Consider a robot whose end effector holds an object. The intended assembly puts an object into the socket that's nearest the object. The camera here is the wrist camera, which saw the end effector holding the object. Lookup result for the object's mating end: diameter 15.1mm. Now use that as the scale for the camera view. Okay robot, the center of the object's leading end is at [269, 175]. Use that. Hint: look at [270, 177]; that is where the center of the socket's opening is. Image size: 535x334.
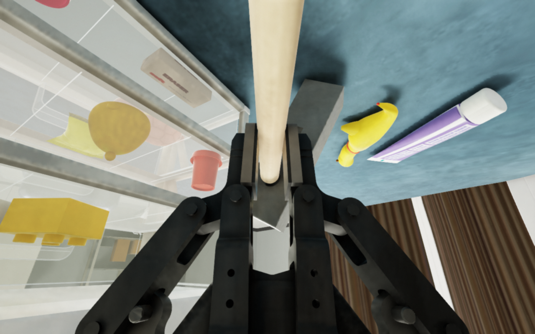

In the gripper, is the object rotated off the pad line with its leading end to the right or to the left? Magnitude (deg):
0 degrees

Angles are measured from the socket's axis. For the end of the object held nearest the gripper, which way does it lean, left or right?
right

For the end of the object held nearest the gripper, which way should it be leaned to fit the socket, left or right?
left

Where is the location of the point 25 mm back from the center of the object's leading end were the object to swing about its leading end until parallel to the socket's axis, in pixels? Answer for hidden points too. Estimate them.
[260, 162]

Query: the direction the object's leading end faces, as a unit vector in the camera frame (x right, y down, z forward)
[0.00, 0.40, 0.92]

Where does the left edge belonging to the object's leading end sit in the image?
[260, 175]

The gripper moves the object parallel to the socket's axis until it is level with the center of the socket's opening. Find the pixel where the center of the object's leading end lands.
[270, 177]
